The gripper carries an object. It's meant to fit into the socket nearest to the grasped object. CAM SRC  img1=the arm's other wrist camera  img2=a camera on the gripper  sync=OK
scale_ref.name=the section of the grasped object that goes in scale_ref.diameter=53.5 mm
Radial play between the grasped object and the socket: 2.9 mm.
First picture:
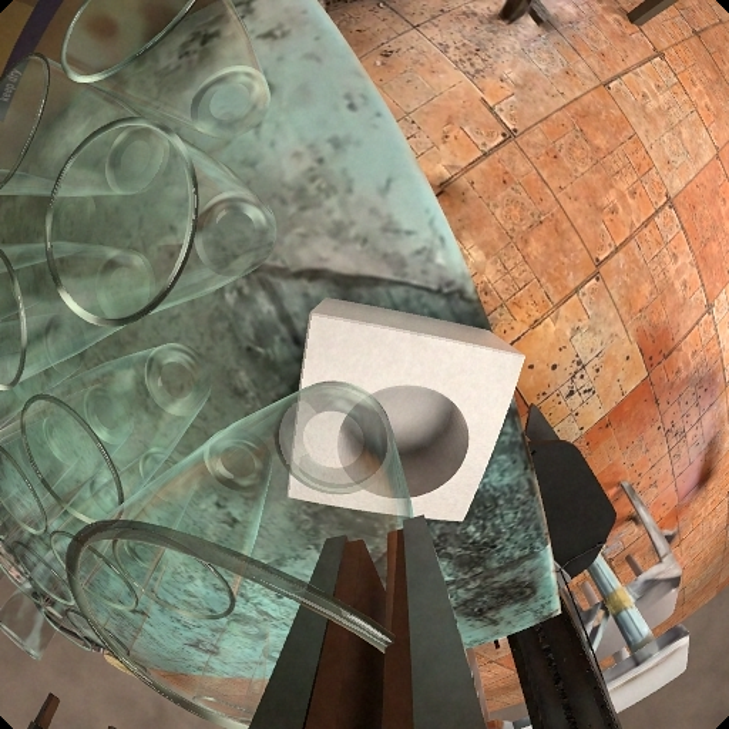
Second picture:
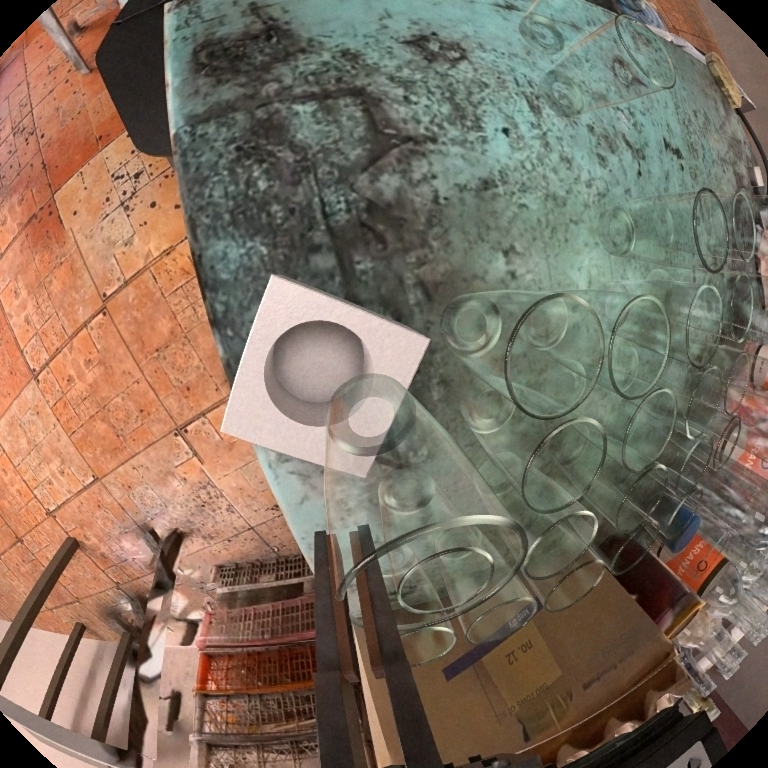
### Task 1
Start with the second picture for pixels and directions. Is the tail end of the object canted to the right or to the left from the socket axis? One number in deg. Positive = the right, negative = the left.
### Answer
1

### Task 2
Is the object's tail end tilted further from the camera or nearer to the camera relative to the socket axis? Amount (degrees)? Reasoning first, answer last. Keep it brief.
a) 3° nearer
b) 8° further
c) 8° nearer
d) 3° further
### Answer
If it were straight, the object would be seen about 24° from end-on
It's seen about 32° from end-on
Its tail end leans 32 - 24 = 8° further from the camera, so its leading end points nearer to the camera
So: b

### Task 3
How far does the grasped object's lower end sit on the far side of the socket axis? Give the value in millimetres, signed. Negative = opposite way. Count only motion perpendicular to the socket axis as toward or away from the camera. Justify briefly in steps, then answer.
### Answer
The second picture: leading end at [369, 412], socket at [318, 375]
The first picture: leading end at [335, 435], socket at [404, 447]
Let g be the gap along the axis, d the offset away from the second picture's camera, and s the offset to the right in the second picture
s ≈ 21.6 mm
In the second picture it looks 20.0 mm out along the axis: 0.28 g + 0.94 d - 0.2 s = 20.0
In the first picture it looks -9.1 mm out along the axis: 0.52 g - 0.83 d + 0.19 s = -9.1
Solving: g = 10.8 mm, d = 22.7 mm
So: 22.7
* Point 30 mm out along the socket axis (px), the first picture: [410, 488]
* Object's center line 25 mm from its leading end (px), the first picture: [322, 462]
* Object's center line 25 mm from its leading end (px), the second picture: [379, 438]
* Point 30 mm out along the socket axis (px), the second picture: [319, 394]
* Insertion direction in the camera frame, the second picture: [-0.19, -0.30, 0.94]
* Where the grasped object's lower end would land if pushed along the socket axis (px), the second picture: [366, 405]
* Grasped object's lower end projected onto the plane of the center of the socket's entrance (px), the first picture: [337, 423]
